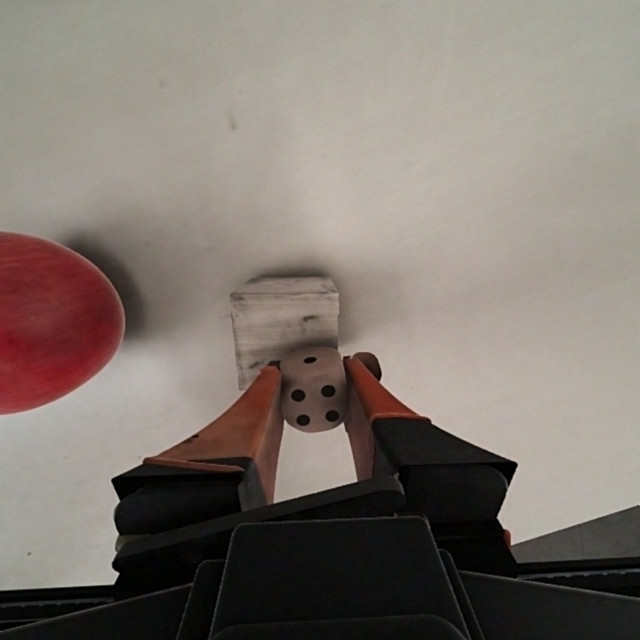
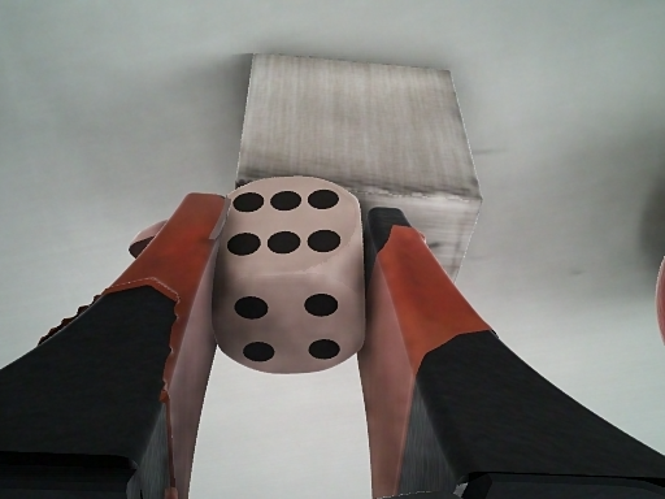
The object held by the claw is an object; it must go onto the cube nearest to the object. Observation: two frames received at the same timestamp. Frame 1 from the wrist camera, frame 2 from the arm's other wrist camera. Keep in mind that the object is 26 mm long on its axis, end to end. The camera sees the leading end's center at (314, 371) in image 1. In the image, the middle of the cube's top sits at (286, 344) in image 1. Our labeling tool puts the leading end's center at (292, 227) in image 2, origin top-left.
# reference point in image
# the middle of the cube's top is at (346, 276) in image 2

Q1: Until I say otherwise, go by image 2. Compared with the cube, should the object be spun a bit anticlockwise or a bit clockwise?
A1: clockwise
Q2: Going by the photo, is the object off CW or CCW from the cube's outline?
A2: It's off 7.9° CCW.
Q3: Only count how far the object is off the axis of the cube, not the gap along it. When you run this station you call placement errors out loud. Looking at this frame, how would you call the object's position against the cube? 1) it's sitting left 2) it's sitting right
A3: 1
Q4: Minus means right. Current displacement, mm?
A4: 11 mm
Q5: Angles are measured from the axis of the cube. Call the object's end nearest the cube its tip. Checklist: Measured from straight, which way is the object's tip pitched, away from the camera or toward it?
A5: The tip is pitched 2.2° away from the camera.
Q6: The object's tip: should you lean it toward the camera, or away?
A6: toward
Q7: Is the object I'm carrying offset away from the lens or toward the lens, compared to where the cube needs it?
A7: It's offset toward the lens.
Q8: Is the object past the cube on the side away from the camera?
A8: No
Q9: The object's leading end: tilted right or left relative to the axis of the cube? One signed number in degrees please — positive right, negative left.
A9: -0.5
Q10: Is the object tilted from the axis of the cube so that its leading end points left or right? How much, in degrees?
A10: Left, 0.5°
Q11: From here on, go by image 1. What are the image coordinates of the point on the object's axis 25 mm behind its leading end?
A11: (315, 404)
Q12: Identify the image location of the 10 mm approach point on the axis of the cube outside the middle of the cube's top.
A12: (284, 352)
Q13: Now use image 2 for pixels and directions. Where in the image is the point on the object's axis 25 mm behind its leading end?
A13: (289, 324)
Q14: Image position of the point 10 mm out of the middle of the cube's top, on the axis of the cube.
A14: (348, 312)
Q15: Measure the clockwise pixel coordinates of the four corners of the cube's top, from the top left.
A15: (234, 182), (485, 200), (433, 349), (233, 338)
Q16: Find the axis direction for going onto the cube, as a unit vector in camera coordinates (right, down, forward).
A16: [-0.01, -0.71, 0.70]
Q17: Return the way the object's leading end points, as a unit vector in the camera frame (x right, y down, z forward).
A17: [-0.02, -0.68, 0.73]
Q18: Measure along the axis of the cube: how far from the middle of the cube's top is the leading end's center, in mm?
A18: 1 mm
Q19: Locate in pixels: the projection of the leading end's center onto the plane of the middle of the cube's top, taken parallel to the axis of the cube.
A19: (292, 225)
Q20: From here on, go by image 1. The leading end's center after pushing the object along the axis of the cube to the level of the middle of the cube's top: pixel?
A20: (314, 370)
